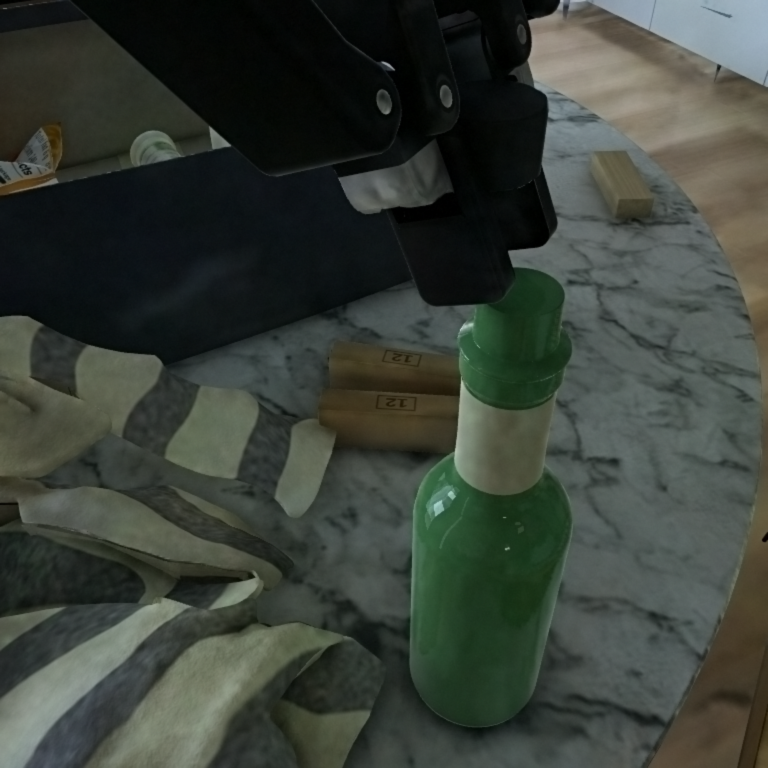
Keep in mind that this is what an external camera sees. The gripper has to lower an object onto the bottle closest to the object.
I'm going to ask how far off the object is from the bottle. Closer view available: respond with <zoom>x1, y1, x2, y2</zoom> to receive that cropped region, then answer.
<zoom>250, 130, 560, 440</zoom>
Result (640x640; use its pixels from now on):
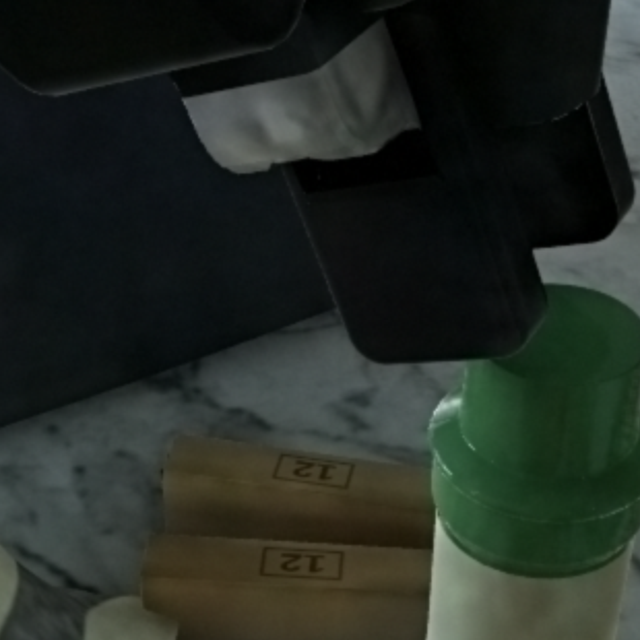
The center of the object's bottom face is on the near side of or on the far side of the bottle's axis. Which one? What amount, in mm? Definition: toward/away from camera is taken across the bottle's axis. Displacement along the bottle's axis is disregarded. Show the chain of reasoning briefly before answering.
Leading end at [489, 77], bottle at [560, 331]
Gap along the axis ≈ 29.1 mm
Pushed straight on, it lands at [469, 313]
Its miss has a component of 10.2 px to the far side
Scale that way ≈ 5.02 px/mm
Offset = 10.2 / 5.02 = 2.0 mm
Final answer: Far side, 2.0 mm
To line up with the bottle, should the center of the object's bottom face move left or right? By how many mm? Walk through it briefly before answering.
Leading end at [489, 77], bottle at [560, 331]
Gap along the axis ≈ 29.1 mm
Pushed straight on, it lands at [469, 313]
Its miss has a component of 92.7 px left
Scale that way ≈ 8.88 px/mm
Offset = 92.7 / 8.88 = 10.4 mm
Final answer: Right, 10.4 mm
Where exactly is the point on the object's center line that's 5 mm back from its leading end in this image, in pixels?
[492, 31]
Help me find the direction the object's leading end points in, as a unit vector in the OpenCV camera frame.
[0.02, 0.74, 0.67]
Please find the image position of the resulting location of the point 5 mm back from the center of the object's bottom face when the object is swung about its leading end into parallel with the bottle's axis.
[493, 31]
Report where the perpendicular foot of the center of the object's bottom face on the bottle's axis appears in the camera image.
[591, 94]
